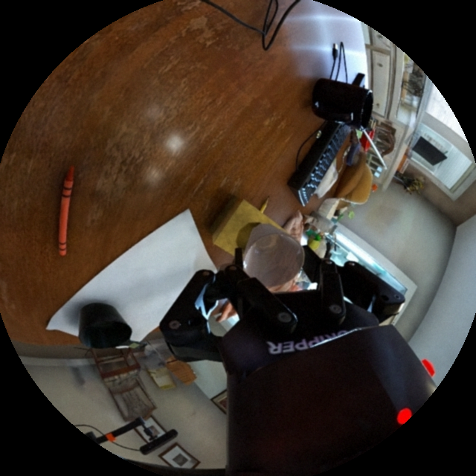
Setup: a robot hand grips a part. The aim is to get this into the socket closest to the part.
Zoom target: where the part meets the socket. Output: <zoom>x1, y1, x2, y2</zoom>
<zoom>200, 180, 300, 280</zoom>
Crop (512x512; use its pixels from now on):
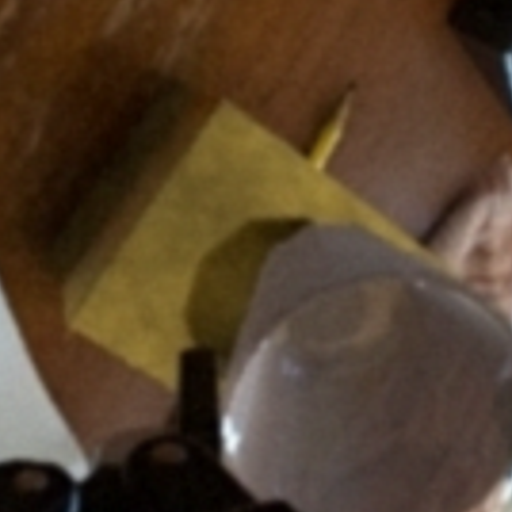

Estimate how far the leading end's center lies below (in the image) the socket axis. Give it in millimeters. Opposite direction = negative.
-8.5

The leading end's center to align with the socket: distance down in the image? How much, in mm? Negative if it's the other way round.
8.5

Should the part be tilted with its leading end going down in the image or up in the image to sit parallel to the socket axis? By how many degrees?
9° down

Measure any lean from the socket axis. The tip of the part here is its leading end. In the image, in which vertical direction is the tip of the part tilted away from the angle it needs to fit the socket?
Up

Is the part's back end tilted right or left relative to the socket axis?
left

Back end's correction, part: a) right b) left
a
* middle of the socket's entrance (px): [278, 309]
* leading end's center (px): [330, 291]
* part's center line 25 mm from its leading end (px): [349, 341]
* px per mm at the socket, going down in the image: 3.8
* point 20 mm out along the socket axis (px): [300, 333]
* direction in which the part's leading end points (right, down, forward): [-0.03, -0.42, 0.91]

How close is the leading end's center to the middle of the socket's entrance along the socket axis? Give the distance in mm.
Hard to tell at this size: roughly 0 to 23 mm. A closer look would settle it.
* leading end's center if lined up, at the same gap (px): [295, 328]
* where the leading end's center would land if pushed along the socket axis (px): [310, 274]
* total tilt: 12°
